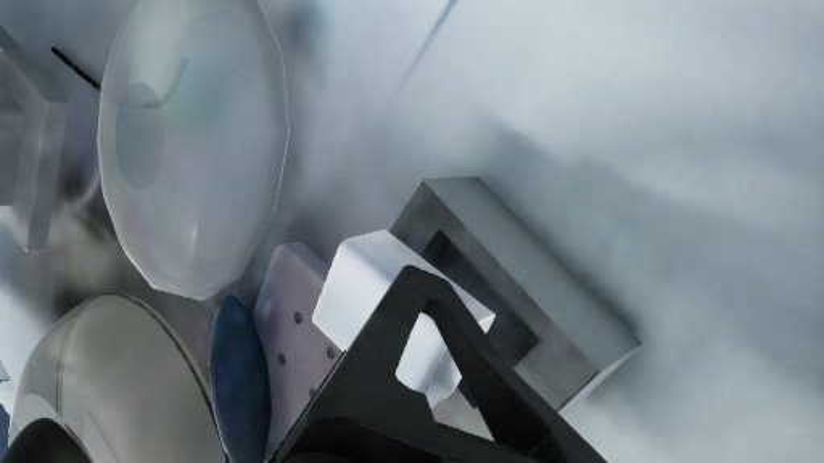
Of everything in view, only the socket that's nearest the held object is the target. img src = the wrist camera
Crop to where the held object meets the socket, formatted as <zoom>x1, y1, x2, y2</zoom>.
<zoom>180, 63, 580, 463</zoom>
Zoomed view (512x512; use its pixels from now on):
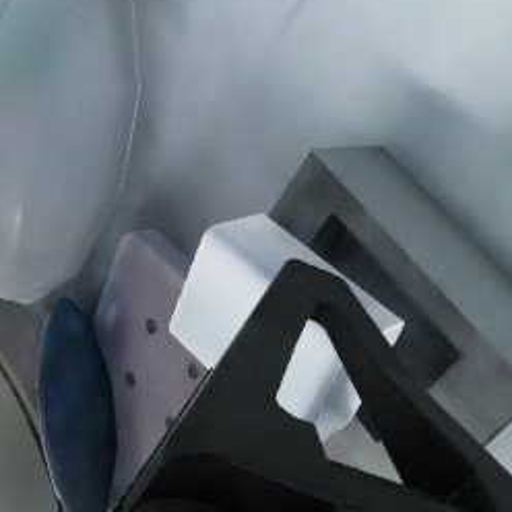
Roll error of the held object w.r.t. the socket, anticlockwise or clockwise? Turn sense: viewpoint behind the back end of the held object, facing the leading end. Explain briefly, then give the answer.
Across its leading end, its midline runs from [244, 262] to [377, 372]
Matched to the socket, that would run from [250, 251] to [370, 383]
So it's rolled about 10° anticlockwise
Answer: Anticlockwise
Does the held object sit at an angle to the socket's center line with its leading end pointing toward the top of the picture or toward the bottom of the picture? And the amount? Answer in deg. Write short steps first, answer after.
Leading end at [307, 314]
10 mm back along its center line: [283, 325]
If it were straight, that would be at [281, 322]
The difference has a component of 3.7 px toward the bottom of the picture
At about 4.2 px/mm, that's 3.7 / 4.2 = 0.9 mm
Its back end leans asin(0.9 / 10) = 5° that way, so its leading end points toward the top of the picture
Answer: Up, 5 degrees
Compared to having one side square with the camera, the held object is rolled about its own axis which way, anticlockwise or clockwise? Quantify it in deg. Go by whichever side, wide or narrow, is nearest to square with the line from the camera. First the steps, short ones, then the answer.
Across its leading end, its midline runs from [244, 262] to [377, 372]
Square to the camera, that would run from [270, 232] to [346, 399]
So it's rolled about 32° anticlockwise
Answer: Anticlockwise, 32 degrees
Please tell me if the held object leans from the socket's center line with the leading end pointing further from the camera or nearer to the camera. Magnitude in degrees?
Further, 1 degree
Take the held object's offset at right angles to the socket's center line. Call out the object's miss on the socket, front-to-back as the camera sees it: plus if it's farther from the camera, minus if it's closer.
+9.8 mm
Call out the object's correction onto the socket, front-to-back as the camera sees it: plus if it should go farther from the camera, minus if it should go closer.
-9.8 mm
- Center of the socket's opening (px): [355, 326]
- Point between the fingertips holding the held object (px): [276, 321]
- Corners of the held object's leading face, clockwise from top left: [265, 211], [406, 320], [350, 421], [224, 309]
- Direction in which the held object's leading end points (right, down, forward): [0.60, -0.17, 0.78]
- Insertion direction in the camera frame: [0.64, -0.09, 0.77]
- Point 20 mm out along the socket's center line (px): [303, 344]
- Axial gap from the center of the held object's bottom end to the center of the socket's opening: 4.3 mm
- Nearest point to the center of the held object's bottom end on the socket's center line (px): [344, 329]
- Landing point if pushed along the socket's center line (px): [318, 311]
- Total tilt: 5 degrees
